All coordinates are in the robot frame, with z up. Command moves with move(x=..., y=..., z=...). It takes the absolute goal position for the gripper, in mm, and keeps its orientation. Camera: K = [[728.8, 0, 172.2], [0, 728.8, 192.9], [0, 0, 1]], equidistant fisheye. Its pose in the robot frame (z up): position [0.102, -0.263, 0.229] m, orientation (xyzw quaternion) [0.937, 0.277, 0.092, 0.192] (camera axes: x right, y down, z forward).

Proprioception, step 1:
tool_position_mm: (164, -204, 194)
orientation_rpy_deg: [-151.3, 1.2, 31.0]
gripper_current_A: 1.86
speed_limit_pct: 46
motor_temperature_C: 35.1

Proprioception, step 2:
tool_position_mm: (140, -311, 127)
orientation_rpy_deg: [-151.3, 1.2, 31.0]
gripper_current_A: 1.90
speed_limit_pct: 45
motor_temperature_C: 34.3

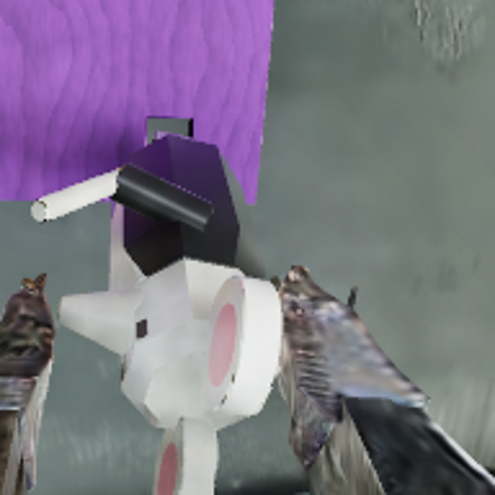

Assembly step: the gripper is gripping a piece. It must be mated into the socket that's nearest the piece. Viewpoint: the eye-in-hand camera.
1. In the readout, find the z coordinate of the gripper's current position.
127 mm
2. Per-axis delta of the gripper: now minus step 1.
(-24, -107, -67)
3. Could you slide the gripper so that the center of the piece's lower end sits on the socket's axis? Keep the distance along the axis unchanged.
move(x=141, y=-312, z=127)
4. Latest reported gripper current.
1.90 A
